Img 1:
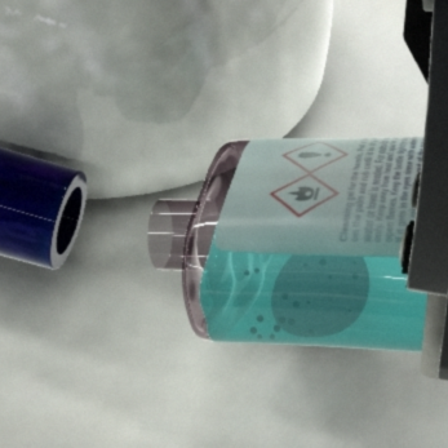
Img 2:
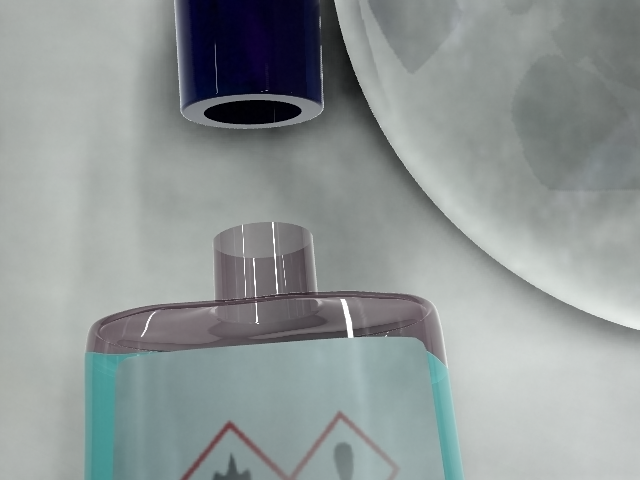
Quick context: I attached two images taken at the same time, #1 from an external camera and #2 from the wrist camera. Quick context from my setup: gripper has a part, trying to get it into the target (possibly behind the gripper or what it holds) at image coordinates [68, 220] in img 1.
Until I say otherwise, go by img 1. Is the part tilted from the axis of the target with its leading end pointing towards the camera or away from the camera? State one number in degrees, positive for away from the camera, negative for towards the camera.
12

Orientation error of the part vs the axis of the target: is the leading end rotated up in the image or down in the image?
Down
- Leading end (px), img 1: [160, 234]
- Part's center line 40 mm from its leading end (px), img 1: [348, 239]
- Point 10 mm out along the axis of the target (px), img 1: [112, 231]
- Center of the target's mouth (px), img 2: [253, 112]
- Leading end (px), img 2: [262, 241]
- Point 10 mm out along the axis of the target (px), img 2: [257, 175]
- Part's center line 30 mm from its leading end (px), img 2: [276, 450]
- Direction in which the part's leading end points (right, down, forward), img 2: [-0.09, -0.93, 0.35]
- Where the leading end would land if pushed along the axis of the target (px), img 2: [254, 107]
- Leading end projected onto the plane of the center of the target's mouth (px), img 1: [69, 211]
